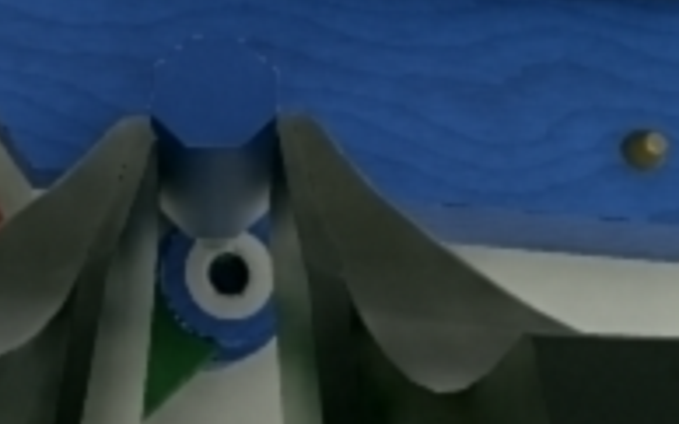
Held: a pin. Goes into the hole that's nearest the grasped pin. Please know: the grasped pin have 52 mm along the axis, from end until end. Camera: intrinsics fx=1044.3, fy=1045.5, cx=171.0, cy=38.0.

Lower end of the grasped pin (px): (213, 244)
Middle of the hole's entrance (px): (229, 273)
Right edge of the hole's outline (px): (253, 273)
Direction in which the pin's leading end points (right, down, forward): [0.03, 0.54, 0.84]
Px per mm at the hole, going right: 5.5

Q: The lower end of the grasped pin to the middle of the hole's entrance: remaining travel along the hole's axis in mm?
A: Unclear from nearly end-on: about 3 to 23 mm. A look from the side would help.
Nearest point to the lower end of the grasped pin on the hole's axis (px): (241, 261)
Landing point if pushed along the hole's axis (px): (204, 257)

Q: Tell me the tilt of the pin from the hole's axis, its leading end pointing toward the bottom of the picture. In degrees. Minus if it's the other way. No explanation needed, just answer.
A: +10

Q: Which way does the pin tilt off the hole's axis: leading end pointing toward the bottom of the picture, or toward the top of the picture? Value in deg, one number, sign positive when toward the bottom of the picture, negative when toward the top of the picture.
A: +10

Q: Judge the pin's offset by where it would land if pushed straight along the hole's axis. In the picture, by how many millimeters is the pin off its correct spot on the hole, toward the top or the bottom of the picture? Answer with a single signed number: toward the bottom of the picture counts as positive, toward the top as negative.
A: -2.7 mm

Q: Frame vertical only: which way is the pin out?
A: Toward the top

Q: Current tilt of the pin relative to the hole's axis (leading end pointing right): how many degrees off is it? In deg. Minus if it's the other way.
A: +8

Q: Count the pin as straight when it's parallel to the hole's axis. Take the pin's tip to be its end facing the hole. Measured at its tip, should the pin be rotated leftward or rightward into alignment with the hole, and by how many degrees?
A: Leftward, 8°
